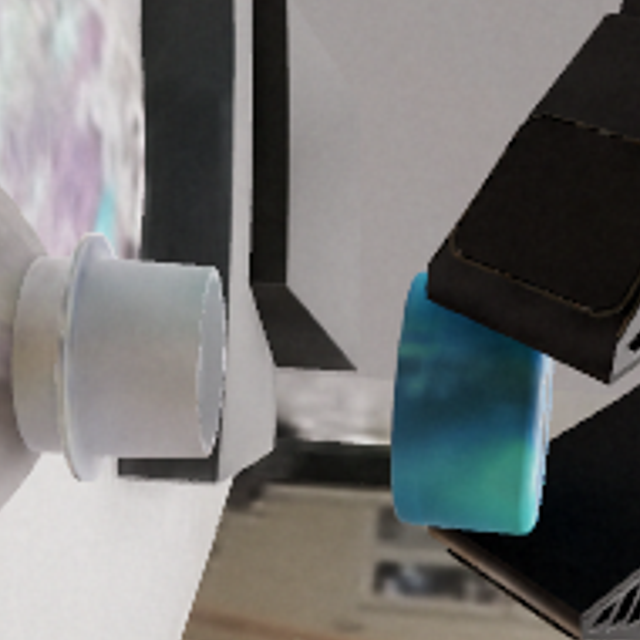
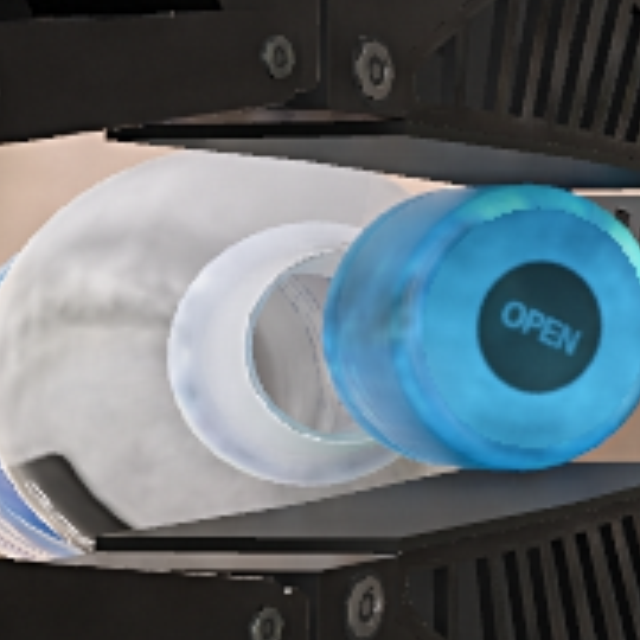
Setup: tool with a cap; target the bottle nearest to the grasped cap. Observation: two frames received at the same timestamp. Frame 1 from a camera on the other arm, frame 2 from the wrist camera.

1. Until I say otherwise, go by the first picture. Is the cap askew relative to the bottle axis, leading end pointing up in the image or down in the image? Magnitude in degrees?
1.4° up
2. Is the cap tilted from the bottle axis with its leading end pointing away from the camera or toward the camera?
Away
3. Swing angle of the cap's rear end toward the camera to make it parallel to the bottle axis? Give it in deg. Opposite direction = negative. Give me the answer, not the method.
-10.6
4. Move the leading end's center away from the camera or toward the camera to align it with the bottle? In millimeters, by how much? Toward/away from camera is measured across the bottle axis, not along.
4 mm away
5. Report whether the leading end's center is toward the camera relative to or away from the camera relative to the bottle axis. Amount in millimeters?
4 mm toward
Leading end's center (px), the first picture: [413, 397]
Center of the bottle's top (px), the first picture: [211, 362]
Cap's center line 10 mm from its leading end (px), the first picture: [491, 404]
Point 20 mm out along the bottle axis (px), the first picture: [363, 370]
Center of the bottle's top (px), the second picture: [351, 345]
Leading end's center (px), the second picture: [463, 326]
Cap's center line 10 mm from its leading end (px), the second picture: [508, 326]
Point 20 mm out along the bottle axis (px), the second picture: [398, 334]
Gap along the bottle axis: 27 mm
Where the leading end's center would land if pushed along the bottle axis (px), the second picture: [396, 341]
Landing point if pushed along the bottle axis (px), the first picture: [206, 385]
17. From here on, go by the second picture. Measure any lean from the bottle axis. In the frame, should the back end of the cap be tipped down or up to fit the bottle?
up
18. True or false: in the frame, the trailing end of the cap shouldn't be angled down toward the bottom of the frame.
True
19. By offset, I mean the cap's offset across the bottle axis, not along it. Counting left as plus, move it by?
5 mm
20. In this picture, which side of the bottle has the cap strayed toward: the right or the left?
It has strayed toward the right.
